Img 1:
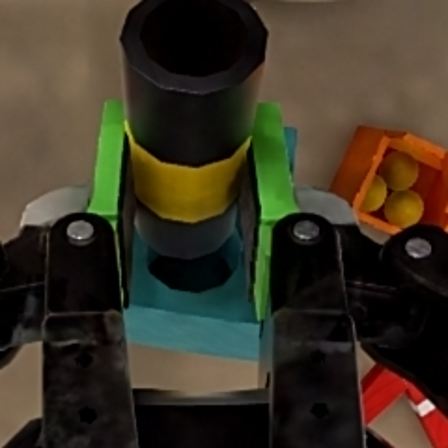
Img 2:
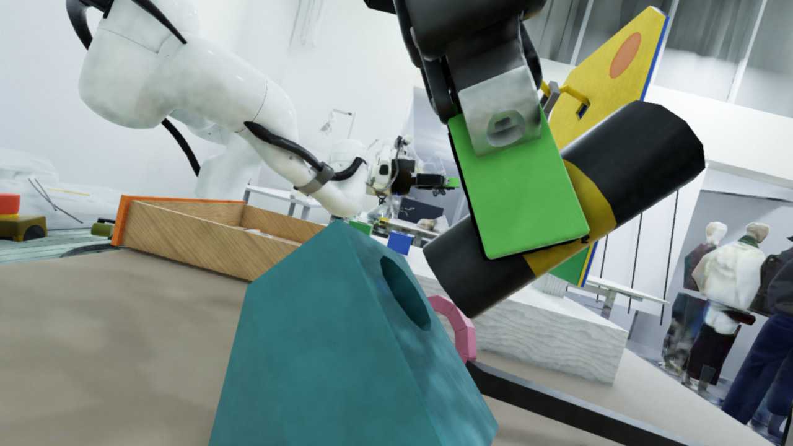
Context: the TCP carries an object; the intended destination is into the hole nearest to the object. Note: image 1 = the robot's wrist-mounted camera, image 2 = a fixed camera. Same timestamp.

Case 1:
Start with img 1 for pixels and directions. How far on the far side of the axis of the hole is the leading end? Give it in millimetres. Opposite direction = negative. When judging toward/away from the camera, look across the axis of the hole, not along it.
4
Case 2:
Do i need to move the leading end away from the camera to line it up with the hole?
No
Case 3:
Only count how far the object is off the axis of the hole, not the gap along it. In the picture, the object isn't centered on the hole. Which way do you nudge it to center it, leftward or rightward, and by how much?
Rightward, 3 mm
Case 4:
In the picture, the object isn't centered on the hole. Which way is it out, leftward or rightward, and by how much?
Leftward, 3 mm
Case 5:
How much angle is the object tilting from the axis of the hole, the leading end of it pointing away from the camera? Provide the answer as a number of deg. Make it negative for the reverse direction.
1
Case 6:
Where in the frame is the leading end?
(184, 213)
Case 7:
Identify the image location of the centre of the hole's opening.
(192, 246)
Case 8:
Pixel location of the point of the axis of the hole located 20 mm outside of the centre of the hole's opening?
(194, 213)
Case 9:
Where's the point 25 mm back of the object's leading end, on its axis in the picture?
(187, 164)
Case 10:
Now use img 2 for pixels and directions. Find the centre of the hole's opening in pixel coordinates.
(406, 291)
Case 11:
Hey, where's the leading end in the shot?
(446, 281)
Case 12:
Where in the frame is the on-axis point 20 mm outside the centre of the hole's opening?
(459, 256)
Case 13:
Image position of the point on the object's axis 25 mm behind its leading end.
(515, 235)
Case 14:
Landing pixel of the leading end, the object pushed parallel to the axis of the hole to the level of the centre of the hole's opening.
(414, 302)
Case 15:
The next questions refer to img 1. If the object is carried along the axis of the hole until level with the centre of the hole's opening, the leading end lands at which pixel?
(183, 233)
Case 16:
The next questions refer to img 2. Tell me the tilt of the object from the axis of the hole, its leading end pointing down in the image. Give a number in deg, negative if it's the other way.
1
